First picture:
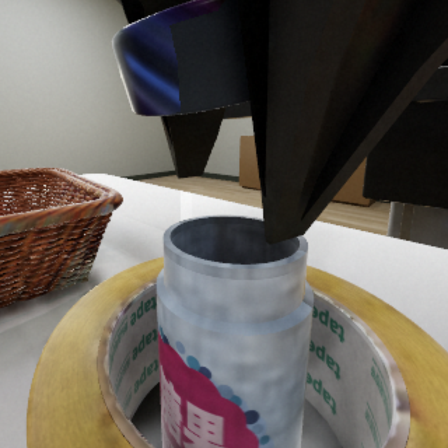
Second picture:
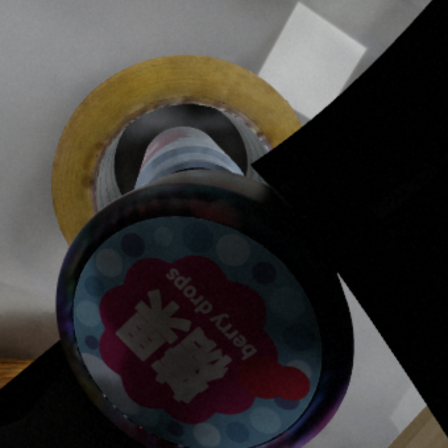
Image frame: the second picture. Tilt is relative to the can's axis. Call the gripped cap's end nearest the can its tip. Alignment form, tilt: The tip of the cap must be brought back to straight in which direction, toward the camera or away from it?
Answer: The tip must be brought back 11.1° toward the camera.

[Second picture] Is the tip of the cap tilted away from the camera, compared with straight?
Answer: Yes

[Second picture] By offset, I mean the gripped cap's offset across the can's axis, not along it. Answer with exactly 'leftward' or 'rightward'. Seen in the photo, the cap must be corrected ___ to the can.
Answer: rightward

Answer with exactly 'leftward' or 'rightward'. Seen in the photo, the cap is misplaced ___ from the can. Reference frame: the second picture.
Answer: leftward

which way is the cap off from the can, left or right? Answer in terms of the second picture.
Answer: left

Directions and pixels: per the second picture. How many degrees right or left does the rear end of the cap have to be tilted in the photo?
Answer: 17.8° right.

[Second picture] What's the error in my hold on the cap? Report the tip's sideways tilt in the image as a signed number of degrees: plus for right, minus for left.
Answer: 17.8°

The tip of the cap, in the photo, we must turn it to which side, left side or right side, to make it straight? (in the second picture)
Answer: left

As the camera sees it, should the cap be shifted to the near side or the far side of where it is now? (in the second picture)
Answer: the far side

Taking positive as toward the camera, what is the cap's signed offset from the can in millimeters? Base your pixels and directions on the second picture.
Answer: +2.9 mm
